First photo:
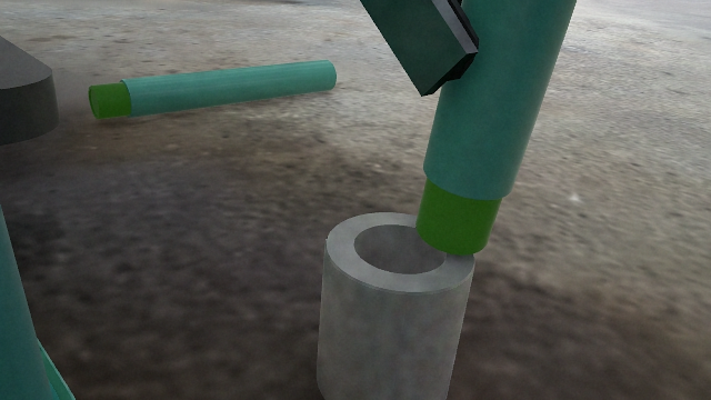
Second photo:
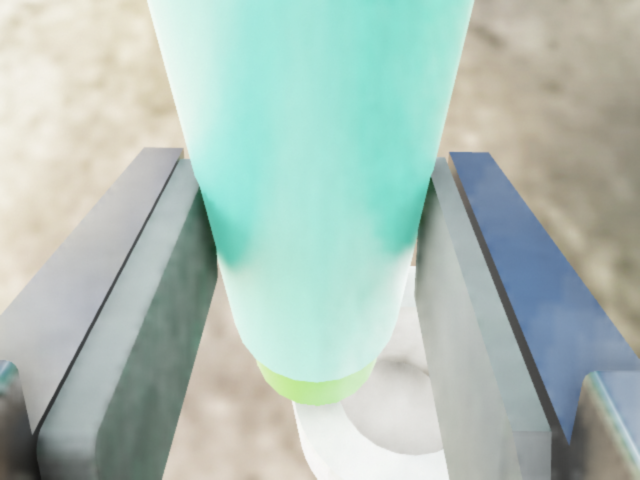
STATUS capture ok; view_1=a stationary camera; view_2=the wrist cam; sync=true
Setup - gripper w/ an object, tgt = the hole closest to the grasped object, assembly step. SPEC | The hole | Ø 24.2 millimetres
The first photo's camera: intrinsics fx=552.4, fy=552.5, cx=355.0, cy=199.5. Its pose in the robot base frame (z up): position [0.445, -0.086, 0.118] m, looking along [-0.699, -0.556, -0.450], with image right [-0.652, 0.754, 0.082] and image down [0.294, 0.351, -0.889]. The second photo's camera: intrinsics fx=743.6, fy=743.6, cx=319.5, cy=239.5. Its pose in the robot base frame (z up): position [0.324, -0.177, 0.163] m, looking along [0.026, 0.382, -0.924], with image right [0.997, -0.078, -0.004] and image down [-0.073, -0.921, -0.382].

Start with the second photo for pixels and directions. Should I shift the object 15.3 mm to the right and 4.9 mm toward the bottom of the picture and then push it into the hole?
No. Tilt the object's top 5.6 degrees toward the bottom of the picture, pivoting on its leading end. Then make that move, and slide it straight in.
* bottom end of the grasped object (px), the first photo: (450, 234)
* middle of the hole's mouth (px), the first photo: (400, 247)
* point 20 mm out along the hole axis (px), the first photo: (409, 177)
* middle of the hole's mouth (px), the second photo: (410, 378)
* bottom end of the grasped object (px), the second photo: (316, 347)
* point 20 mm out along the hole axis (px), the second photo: (426, 347)
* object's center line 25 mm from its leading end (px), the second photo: (315, 282)
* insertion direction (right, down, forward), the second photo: [0.00, 0.38, 0.92]
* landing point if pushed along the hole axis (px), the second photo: (316, 348)
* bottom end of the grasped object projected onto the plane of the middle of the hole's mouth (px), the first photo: (450, 237)

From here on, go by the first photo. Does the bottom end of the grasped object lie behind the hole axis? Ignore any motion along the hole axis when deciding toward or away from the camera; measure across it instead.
yes

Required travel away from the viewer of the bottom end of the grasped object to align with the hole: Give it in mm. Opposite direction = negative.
-9.9
